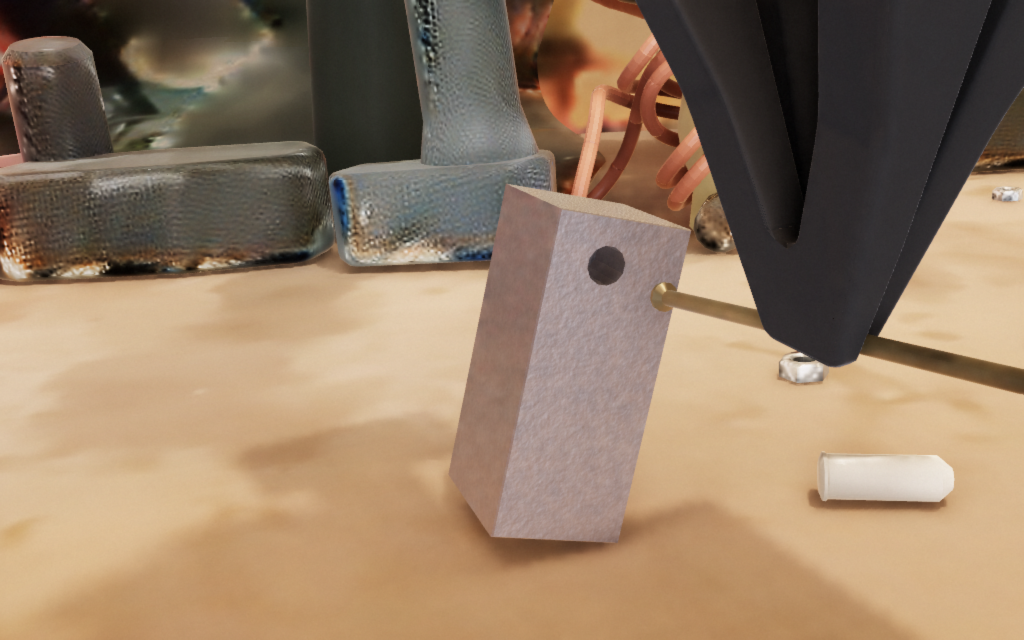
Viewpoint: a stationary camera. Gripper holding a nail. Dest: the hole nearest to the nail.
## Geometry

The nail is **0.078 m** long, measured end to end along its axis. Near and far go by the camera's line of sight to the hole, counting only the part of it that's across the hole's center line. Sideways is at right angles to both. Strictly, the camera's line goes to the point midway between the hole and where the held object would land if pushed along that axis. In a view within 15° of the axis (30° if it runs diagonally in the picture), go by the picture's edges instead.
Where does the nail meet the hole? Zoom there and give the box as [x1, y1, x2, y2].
[540, 190, 770, 420]
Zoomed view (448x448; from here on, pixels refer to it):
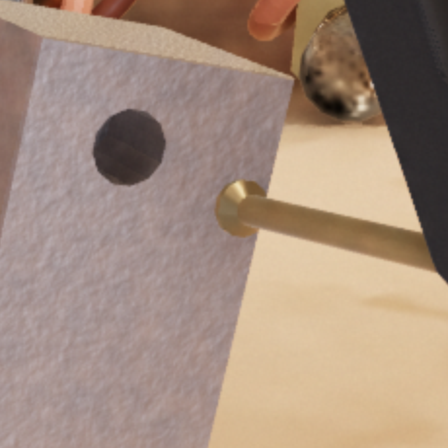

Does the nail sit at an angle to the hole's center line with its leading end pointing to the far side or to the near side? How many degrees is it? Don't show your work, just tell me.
Near side, 1°

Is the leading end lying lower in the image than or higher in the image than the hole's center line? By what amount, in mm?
Lower, 0.2 mm

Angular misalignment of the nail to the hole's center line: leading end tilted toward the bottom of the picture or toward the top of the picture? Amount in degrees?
Down, 8°

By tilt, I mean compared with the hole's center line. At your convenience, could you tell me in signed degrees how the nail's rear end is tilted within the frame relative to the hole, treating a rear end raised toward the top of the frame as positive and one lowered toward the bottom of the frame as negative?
+8°
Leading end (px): (236, 206)
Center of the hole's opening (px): (129, 147)
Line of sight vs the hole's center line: 27°
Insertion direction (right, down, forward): [-0.32, -0.25, 0.91]
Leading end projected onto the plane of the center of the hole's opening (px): (129, 150)
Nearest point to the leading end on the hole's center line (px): (235, 204)
